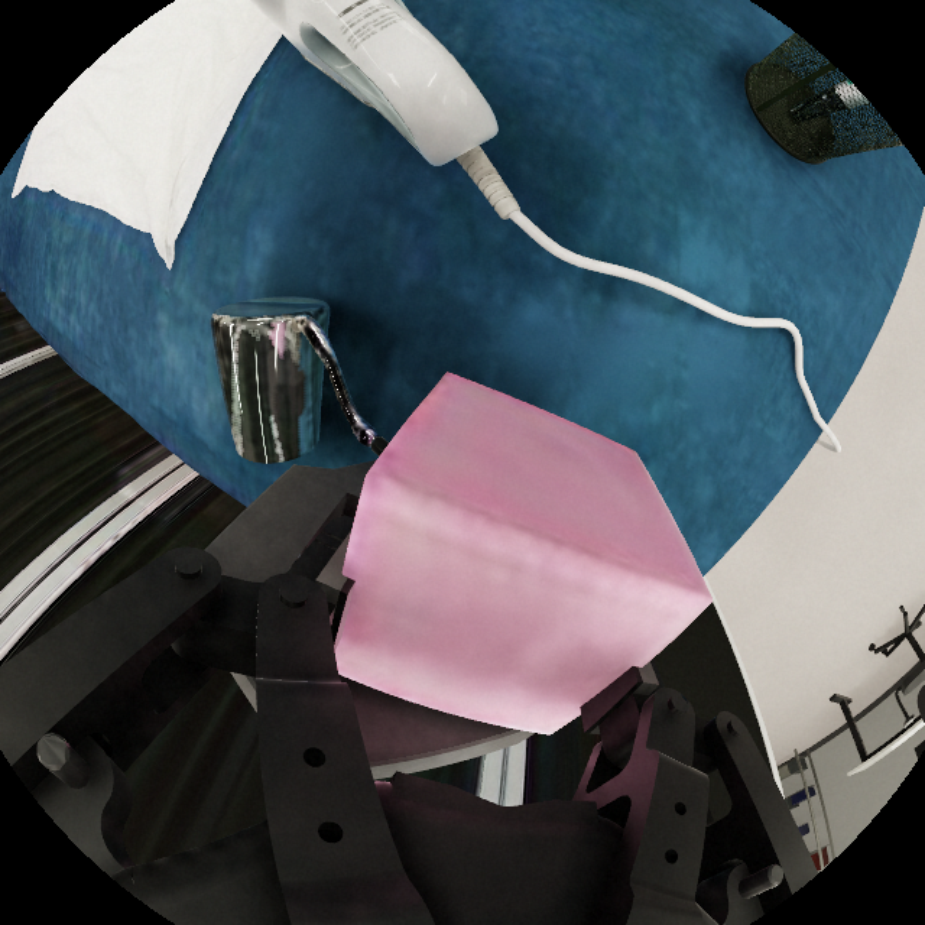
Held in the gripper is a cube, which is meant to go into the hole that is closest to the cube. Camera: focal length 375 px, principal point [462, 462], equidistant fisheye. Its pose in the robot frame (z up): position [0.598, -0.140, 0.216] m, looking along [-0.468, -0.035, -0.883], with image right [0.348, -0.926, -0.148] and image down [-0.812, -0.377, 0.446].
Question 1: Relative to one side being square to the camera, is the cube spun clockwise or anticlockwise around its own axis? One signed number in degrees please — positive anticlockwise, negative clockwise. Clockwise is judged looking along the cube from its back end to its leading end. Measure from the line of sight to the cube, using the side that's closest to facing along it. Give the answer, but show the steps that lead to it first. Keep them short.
Across its leading end, its midline runs from [362, 587] to [549, 650]
Square to the camera, that would run from [376, 568] to [546, 672]
So it's rolled about 17° anticlockwise
=> 17
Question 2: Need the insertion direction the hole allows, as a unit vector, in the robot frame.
[-1.00, 0.00, 0.00]
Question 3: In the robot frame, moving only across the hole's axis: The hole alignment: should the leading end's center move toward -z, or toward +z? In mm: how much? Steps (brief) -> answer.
Move to the right ≈ -26.8 mm, along [0.00, -0.99, 0.13]
Move away from the viewer ≈ 9.2 mm, along [0.00, -0.13, -0.99]
z: -26.8 × 0.13 + 9.2 × -0.99 = -12.6 mm
=> 12.6 mm -z
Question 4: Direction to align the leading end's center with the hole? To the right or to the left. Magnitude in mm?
26.8 mm left
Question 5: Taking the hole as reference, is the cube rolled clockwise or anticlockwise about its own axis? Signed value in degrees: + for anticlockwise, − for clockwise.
1
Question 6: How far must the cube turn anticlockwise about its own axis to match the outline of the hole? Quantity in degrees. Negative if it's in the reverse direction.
-1
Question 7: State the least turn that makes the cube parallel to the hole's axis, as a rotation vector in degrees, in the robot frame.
[0, 0, 0]
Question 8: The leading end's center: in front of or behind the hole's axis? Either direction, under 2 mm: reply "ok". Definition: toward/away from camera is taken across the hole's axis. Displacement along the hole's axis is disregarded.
In front
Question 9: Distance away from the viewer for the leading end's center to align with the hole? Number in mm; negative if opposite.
9.2
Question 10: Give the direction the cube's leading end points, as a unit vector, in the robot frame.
[-1.00, 0.00, -0.01]
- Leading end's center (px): [459, 623]
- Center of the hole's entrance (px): [397, 577]
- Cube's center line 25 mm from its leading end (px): [488, 578]
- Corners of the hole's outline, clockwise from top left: [347, 492], [494, 552], [475, 690], [264, 604]
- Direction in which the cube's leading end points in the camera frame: [-0.34, 0.81, 0.47]
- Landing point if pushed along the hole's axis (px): [456, 627]
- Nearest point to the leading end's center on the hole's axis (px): [399, 572]
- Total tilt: 0°
